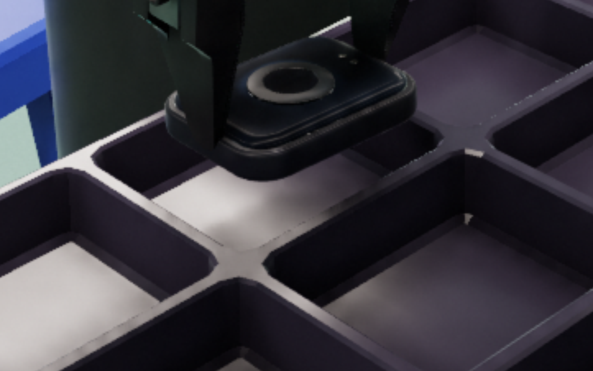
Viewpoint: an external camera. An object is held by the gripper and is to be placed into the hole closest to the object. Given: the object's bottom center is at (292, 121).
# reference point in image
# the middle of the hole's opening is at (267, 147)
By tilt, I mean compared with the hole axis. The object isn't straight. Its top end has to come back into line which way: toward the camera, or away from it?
toward

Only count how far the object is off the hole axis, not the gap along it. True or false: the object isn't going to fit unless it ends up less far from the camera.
False

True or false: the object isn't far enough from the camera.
True

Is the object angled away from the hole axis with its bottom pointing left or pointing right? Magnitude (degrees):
right, 0.9°

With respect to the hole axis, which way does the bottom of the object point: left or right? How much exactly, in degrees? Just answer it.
right, 0.9°

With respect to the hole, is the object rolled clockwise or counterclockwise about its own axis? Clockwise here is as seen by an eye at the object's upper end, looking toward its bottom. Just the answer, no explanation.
clockwise
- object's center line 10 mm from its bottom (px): (290, 83)
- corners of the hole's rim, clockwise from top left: (82, 156), (290, 55), (452, 138), (240, 256)
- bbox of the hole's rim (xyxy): [82, 55, 452, 256]
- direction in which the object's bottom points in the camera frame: [0.04, 0.89, 0.44]
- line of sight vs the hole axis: 57.5°
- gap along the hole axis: 15.0 mm
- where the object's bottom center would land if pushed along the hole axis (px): (293, 176)
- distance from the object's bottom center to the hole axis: 14.4 mm
